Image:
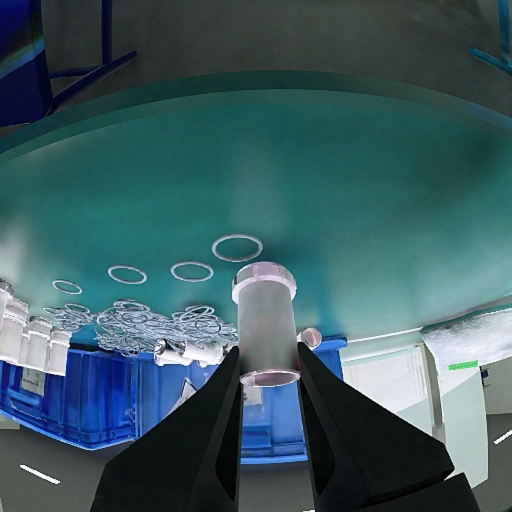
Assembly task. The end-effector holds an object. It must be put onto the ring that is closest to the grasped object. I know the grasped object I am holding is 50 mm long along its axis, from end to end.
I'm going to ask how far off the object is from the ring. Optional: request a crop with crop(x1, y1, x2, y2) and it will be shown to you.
crop(160, 170, 380, 390)
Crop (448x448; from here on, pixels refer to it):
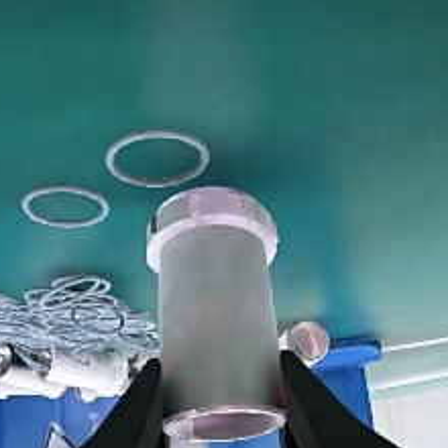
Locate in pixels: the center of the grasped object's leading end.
(209, 220)
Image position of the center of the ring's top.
(157, 162)
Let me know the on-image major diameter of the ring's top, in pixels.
104
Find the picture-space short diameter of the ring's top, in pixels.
54
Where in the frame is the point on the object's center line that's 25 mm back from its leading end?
(216, 313)
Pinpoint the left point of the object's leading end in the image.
(153, 223)
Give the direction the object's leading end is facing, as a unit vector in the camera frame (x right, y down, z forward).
[-0.04, -0.74, 0.67]
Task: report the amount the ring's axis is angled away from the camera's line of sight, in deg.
59
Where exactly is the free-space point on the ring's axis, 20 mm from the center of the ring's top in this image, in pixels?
(160, 243)
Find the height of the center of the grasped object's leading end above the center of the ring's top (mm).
11
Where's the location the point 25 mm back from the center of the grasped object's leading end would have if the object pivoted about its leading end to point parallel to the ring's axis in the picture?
(217, 322)
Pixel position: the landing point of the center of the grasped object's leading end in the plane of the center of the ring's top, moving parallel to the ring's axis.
(206, 182)
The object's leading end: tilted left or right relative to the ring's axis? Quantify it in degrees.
1 degree right
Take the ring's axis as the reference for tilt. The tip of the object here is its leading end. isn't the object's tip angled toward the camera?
no
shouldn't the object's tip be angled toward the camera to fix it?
yes
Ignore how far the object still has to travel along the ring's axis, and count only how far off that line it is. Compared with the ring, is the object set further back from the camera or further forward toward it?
Further back
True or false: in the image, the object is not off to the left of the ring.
True
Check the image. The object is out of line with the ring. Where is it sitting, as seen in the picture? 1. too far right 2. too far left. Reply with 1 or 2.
1
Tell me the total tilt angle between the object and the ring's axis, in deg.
13
